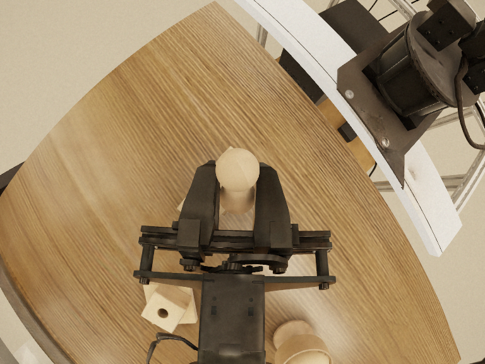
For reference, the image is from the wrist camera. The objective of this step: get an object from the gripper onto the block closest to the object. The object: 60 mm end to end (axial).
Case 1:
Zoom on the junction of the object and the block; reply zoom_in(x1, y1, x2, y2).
zoom_in(120, 90, 300, 270)
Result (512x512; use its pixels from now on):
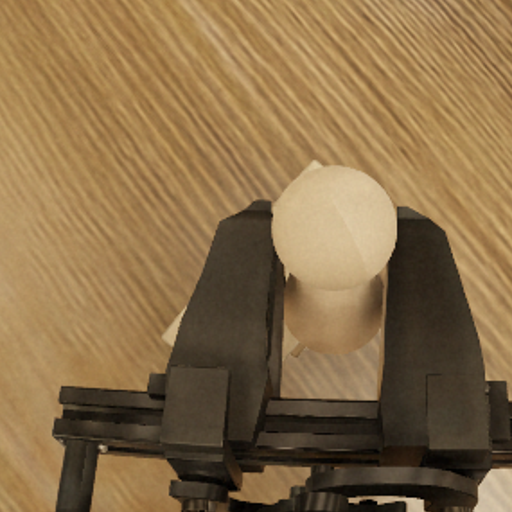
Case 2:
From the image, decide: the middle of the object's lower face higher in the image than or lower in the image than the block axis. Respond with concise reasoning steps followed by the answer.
Leading end at [334, 303], block at [277, 283]
Gap along the axis ≈ 15.2 mm
Pushed straight on, it lands at [333, 302]
Its miss has a component of 18.4 px down in the image
Scale that way ≈ 3.96 px/mm
Offset = 18.4 / 3.96 = 4.6 mm
Answer: lower
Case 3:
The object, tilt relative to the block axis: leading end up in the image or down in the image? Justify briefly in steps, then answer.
Leading end at [334, 303]
50 mm back along its center line: [334, 228]
If it were straight, that would be at [335, 308]
The difference has a component of 80.7 px up in the image
At about 6.16 px/mm, that's 80.7 / 6.16 = 13.1 mm
Its back end leans asin(13.1 / 50) = 15° that way, so its leading end points down in the image
Answer: down
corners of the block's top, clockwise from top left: [314, 157], [398, 229], [241, 410], [159, 336]
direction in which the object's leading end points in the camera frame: [-0.02, 0.30, 0.95]
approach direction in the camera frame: [-0.03, 0.04, 1.00]
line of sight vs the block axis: 4 degrees
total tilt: 15 degrees
